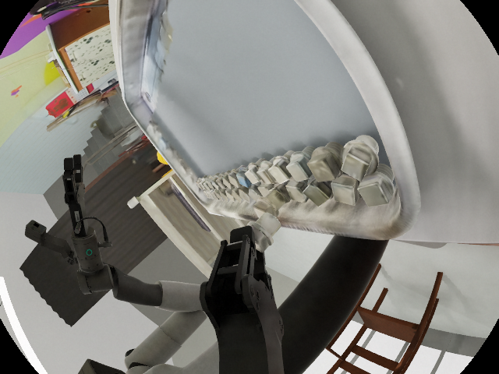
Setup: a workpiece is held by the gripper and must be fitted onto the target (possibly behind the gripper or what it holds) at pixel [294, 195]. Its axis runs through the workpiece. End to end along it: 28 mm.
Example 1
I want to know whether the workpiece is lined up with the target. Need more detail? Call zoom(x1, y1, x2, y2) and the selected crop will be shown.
zoom(220, 150, 320, 250)
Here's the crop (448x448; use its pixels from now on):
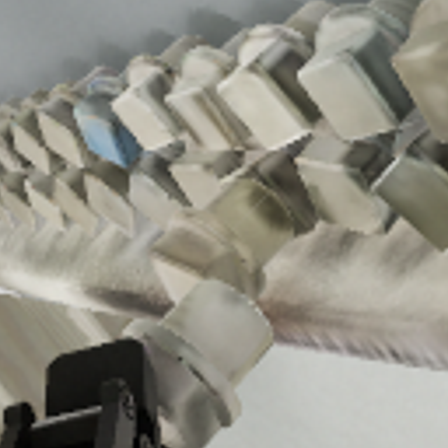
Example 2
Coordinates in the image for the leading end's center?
(236, 311)
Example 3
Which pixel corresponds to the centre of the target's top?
(336, 200)
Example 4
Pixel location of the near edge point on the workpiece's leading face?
(250, 297)
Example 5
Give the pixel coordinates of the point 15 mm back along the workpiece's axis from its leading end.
(188, 366)
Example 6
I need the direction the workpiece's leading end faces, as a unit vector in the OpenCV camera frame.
[0.66, -0.63, 0.41]
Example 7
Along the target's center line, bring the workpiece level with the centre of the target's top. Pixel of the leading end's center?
(331, 208)
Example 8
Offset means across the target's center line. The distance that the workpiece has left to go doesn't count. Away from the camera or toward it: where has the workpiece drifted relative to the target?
Away from it
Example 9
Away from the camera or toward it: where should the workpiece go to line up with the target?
Toward it
